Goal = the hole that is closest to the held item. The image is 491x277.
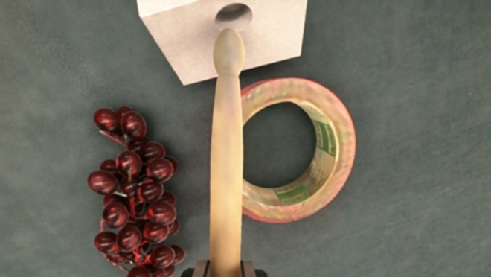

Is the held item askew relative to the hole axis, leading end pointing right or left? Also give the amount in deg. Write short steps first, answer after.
Leading end at (229, 28)
50 mm back along its center line: (227, 138)
If it were straight, that would be at (247, 130)
The difference has a component of 23.3 px left
At about 2.11 px/mm, that's 23.3 / 2.11 = 11.0 mm
Its rear end leans asin(11.0 / 50) = 13° that way, so its leading end points right
Final answer: Right, 13°
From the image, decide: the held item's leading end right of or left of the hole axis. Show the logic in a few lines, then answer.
Leading end at (229, 28), hole at (233, 19)
Gap along the axis ≈ 4.6 mm
Pushed straight in, it lands at (227, 19)
Its miss has a component of 6.3 px left
Scale that way ≈ 2.14 px/mm
Offset = 6.3 / 2.14 = 2.9 mm
Final answer: Left
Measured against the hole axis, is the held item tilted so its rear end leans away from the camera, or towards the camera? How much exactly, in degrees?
Away, 14°
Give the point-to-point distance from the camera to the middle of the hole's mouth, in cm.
16.2 cm
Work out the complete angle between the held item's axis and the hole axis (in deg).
19°
